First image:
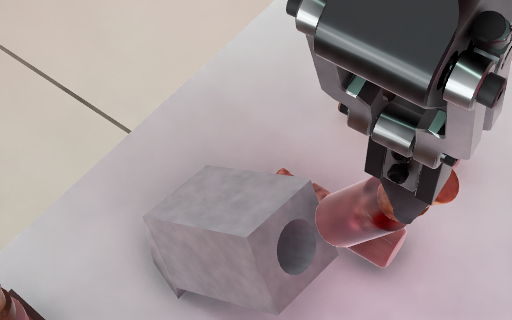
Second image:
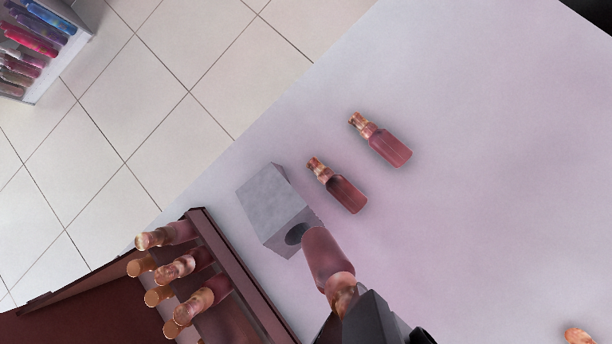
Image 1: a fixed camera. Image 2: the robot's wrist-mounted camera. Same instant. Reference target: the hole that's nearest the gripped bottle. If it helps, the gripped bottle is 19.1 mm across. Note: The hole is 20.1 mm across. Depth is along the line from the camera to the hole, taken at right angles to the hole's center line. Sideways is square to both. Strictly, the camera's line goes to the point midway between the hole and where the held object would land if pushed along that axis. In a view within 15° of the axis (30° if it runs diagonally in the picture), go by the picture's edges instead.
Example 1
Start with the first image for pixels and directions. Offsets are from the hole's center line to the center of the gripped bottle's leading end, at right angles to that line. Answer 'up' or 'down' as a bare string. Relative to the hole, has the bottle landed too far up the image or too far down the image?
up
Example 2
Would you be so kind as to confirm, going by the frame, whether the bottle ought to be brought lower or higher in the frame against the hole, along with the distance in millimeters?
Lower, 11.3 mm
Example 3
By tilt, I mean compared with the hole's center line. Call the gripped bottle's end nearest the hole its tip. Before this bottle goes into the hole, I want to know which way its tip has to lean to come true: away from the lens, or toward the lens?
Toward the lens
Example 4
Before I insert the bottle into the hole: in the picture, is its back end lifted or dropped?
Lifted
